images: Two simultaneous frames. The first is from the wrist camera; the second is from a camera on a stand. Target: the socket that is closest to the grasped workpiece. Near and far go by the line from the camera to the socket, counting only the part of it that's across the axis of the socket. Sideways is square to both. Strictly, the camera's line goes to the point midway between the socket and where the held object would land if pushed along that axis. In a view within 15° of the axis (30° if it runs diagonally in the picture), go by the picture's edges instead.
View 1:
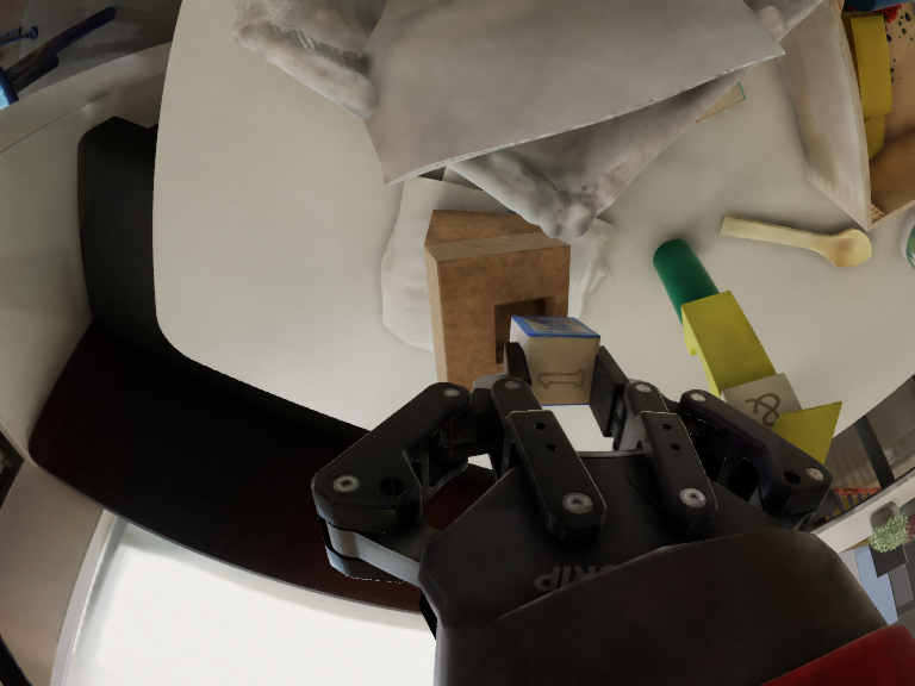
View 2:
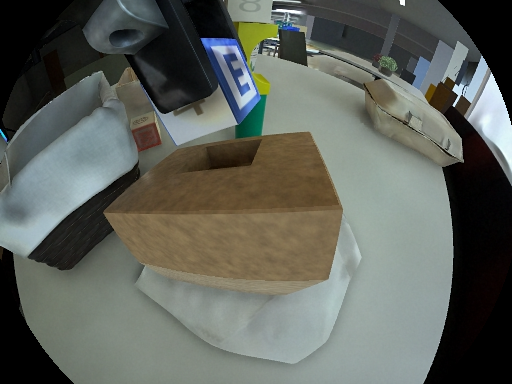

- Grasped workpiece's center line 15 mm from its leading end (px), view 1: (550, 359)
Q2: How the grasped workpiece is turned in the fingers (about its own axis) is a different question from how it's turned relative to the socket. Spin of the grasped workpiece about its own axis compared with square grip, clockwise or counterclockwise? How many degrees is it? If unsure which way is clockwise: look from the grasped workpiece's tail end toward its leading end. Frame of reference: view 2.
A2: 1 deg clockwise
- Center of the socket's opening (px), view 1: (525, 330)
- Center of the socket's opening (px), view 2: (222, 153)
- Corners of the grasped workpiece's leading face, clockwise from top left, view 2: (175, 146), (208, 117), (261, 98), (240, 124)
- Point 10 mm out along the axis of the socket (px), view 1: (534, 339)
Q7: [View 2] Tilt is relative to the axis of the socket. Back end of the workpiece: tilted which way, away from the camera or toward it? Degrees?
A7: Toward the camera, 5°
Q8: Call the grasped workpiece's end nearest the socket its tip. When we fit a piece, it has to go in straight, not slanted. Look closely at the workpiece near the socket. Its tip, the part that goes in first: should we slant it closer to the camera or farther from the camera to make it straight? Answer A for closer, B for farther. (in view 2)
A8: A
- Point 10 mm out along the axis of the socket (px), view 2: (217, 132)
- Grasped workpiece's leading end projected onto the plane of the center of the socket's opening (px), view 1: (527, 334)
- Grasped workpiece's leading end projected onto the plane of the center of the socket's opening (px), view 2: (228, 152)
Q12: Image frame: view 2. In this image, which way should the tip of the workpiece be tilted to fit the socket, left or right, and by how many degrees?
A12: Left, 13 degrees
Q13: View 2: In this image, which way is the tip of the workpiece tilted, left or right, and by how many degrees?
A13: Right, 13 degrees
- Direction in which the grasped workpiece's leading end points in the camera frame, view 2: [0.36, 0.72, 0.60]
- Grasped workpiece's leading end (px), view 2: (220, 119)
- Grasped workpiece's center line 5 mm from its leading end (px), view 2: (215, 109)
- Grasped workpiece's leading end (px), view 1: (540, 348)
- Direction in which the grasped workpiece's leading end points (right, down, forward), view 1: [-0.09, -0.30, 0.95]
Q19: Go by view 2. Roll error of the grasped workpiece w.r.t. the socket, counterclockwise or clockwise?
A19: Clockwise
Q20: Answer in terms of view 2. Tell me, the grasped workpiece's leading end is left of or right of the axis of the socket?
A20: Right
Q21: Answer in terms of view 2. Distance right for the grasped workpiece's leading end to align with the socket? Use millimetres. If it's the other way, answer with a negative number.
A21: -2.5
